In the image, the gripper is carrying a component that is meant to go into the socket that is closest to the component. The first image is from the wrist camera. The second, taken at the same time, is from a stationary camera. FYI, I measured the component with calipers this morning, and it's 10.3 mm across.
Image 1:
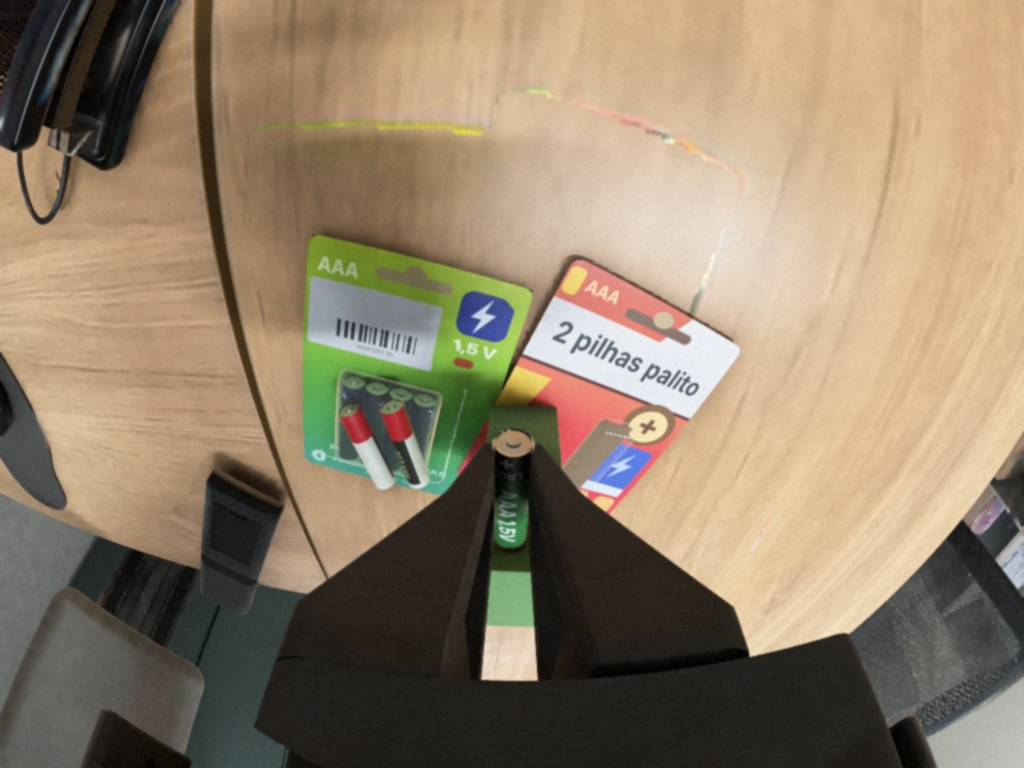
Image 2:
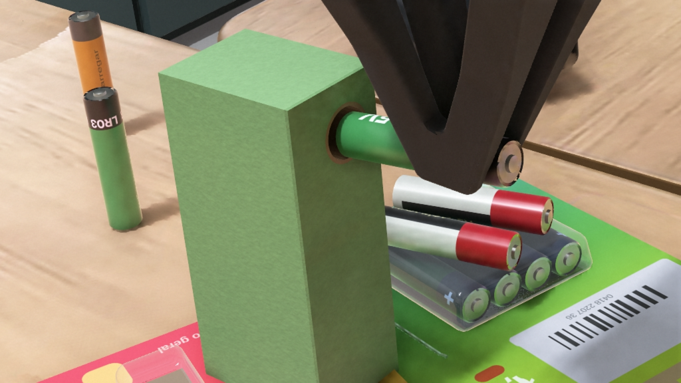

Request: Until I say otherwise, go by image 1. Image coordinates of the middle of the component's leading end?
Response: (509, 535)
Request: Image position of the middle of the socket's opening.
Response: (511, 537)
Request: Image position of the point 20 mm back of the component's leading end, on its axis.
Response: (511, 499)
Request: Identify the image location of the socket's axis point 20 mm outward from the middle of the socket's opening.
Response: (513, 496)
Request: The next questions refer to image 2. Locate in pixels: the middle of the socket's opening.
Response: (346, 132)
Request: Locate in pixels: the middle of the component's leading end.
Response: (349, 133)
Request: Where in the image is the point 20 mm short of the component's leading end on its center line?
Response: (420, 146)
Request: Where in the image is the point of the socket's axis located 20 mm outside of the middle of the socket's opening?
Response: (417, 153)
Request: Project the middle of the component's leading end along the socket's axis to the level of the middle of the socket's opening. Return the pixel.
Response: (347, 133)
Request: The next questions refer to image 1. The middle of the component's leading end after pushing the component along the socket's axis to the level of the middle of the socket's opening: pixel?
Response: (509, 536)
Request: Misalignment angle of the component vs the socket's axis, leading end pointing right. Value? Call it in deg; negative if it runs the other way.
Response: 0.5
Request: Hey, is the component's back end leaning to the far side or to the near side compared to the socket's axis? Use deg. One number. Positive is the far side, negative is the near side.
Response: -5.3
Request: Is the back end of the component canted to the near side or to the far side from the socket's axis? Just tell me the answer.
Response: Near side
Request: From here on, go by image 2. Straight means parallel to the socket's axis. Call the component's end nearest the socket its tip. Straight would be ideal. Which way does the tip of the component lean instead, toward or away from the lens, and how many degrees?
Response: Away from the lens, 2.5°
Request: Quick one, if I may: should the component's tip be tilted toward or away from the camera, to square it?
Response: Toward
